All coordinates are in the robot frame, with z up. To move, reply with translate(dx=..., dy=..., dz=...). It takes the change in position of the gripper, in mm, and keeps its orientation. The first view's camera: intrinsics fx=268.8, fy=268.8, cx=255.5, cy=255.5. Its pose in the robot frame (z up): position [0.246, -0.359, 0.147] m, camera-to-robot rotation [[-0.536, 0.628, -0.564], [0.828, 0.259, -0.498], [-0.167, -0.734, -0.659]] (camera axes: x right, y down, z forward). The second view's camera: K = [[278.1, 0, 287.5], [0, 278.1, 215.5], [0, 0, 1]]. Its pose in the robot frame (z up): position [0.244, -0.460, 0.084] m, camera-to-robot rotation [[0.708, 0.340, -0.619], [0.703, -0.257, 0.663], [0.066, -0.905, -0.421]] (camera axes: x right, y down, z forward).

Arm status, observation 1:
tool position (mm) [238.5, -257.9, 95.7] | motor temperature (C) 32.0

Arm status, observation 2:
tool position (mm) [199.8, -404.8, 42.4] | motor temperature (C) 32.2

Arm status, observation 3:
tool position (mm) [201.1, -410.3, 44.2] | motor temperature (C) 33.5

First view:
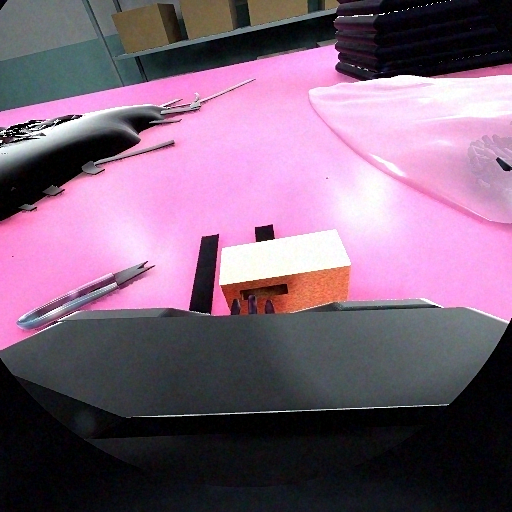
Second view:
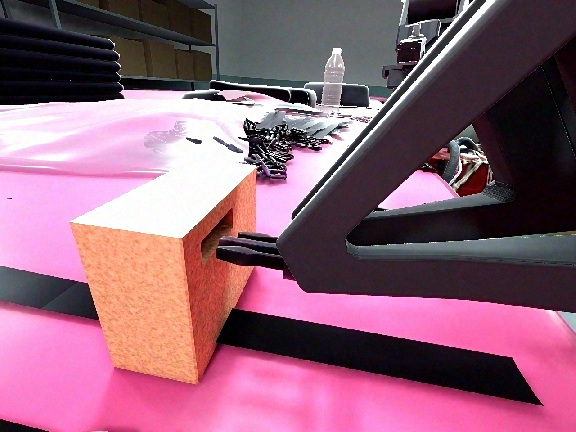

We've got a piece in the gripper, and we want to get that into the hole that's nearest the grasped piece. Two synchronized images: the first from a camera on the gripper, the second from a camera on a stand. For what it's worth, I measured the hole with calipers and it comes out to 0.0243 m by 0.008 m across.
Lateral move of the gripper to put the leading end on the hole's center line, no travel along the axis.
translate(dx=-3.5, dy=5.0, dz=-1.0)
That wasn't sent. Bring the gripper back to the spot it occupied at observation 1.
translate(dx=37.4, dy=152.4, dz=51.5)
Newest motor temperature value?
33.5 C
